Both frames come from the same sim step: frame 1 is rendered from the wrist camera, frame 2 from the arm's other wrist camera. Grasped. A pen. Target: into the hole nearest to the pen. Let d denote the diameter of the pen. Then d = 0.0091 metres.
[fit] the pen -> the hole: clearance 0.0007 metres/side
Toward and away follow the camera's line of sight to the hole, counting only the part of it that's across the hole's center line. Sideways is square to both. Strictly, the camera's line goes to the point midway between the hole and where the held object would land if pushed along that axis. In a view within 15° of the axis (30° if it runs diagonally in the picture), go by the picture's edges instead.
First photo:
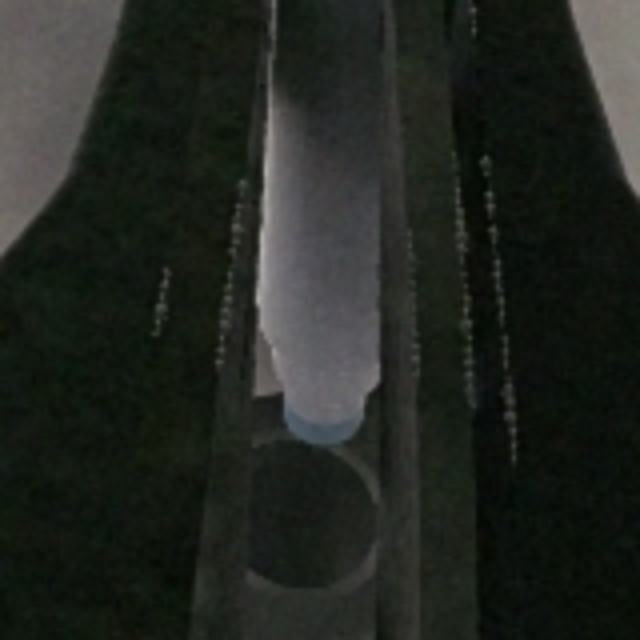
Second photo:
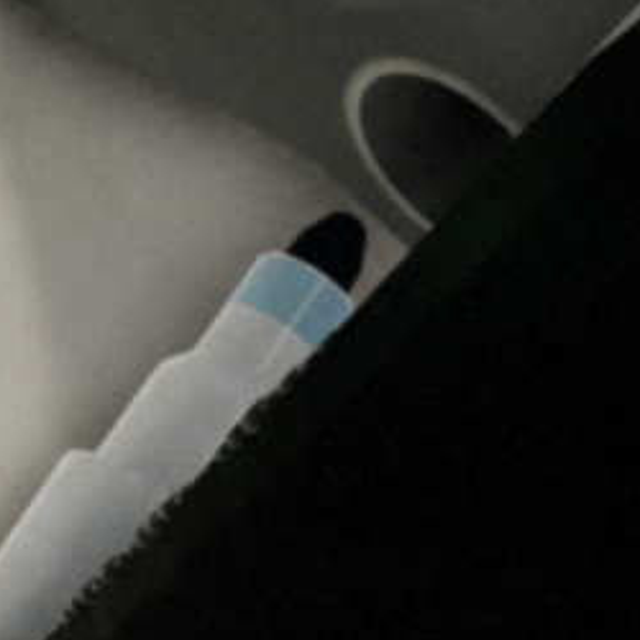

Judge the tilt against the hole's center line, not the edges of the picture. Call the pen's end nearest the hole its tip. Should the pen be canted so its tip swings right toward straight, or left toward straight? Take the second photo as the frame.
Right
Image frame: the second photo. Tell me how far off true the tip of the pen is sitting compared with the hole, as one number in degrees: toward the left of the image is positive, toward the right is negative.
9°
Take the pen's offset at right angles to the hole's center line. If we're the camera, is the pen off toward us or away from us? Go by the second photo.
away from us
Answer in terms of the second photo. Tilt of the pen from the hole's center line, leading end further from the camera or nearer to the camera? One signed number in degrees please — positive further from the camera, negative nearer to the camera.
-5
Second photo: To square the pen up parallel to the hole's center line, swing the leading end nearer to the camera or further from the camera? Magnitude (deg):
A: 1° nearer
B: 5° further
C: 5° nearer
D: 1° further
B
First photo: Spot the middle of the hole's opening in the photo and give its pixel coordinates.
(297, 513)
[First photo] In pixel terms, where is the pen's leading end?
(319, 441)
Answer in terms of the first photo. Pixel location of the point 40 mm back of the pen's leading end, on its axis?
(358, 75)
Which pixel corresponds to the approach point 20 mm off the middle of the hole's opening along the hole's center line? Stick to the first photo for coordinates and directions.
(372, 370)
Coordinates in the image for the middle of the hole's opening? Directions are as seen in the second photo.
(454, 168)
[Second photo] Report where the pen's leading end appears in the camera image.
(353, 219)
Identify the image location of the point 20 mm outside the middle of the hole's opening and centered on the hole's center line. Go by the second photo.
(153, 484)
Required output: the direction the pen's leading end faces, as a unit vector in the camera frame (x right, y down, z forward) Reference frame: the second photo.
[0.56, -0.80, 0.21]
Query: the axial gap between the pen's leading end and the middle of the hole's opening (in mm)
3.6 mm
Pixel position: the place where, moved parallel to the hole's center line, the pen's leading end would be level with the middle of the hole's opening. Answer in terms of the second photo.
(402, 168)
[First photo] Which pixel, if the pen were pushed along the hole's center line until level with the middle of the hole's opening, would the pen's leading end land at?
(307, 465)
